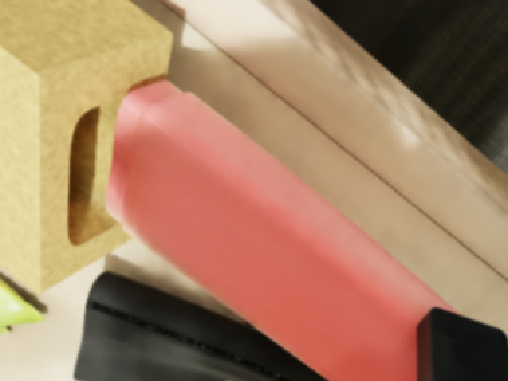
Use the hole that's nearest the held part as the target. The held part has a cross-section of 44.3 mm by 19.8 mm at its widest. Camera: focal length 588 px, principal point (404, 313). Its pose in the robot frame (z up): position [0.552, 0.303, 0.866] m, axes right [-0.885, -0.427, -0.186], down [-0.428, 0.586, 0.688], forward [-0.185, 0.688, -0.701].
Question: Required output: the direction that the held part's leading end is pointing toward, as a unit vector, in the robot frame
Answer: [0.96, -0.01, -0.28]

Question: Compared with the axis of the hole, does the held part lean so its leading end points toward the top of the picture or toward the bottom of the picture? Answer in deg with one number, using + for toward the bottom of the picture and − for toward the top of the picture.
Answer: -1

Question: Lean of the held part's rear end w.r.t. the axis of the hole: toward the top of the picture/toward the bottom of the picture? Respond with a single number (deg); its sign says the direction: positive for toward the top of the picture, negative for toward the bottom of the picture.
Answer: -1

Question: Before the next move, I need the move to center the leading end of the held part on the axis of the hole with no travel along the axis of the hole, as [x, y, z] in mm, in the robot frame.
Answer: [2.3, 6.3, 7.9]

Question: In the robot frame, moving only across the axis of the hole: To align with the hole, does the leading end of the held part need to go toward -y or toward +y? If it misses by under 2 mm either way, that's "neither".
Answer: +y

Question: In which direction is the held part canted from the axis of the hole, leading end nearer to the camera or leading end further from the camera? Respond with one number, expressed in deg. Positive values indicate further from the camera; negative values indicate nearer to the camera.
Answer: 0

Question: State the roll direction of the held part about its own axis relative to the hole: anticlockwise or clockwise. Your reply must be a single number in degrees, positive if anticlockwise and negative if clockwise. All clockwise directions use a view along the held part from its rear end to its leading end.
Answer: -1
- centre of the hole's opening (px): (103, 175)
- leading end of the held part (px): (136, 151)
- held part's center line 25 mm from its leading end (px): (211, 208)
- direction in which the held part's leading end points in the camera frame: [-0.79, -0.61, 0.01]
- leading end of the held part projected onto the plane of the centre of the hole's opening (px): (130, 146)
